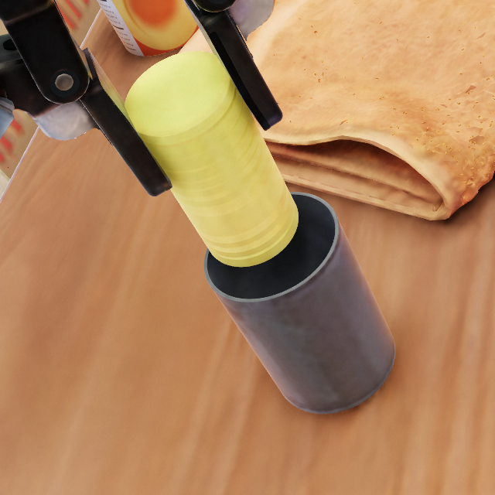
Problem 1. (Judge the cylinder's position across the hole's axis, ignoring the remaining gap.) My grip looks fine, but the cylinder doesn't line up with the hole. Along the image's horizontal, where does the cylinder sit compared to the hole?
To the left of it.

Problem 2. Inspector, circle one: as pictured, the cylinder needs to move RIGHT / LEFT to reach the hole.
Right

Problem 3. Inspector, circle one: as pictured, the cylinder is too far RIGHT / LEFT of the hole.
Left

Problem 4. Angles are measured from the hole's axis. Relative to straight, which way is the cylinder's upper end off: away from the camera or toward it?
Its upper end is off toward the camera.

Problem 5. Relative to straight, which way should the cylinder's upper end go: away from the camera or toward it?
Its upper end should go away from the camera.

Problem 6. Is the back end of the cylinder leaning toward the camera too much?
Yes

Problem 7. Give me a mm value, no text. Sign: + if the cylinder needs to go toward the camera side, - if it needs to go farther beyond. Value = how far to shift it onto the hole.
6
